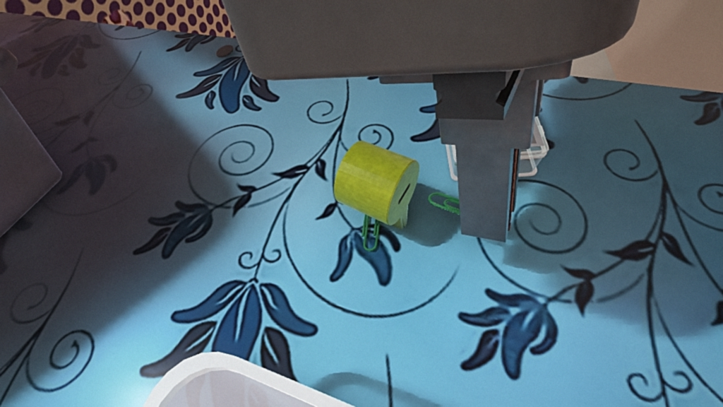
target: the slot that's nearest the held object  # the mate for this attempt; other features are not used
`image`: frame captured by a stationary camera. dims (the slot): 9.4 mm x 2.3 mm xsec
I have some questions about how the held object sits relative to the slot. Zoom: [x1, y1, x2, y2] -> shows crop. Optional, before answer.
[390, 120, 490, 220]
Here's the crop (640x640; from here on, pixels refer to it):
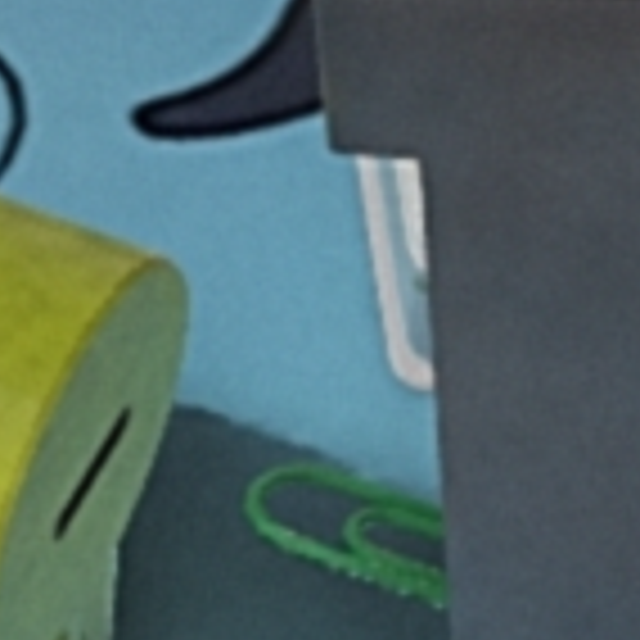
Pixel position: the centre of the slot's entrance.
(92, 472)
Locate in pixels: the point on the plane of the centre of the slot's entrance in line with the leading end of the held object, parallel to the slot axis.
(105, 428)
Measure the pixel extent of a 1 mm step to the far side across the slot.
4.0
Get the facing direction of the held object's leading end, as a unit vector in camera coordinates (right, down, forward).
[-0.86, -0.34, 0.38]
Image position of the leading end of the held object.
(249, 487)
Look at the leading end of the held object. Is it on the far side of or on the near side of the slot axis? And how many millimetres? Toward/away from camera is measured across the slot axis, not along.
1 mm to the near side
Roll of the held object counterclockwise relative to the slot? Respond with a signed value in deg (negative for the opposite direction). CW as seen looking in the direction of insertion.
-18.3
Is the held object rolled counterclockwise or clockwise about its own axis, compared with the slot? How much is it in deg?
18.3 deg clockwise
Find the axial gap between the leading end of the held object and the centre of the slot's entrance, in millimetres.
10
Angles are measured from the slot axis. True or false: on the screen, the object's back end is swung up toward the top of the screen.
True
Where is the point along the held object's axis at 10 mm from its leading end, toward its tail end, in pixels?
(401, 542)
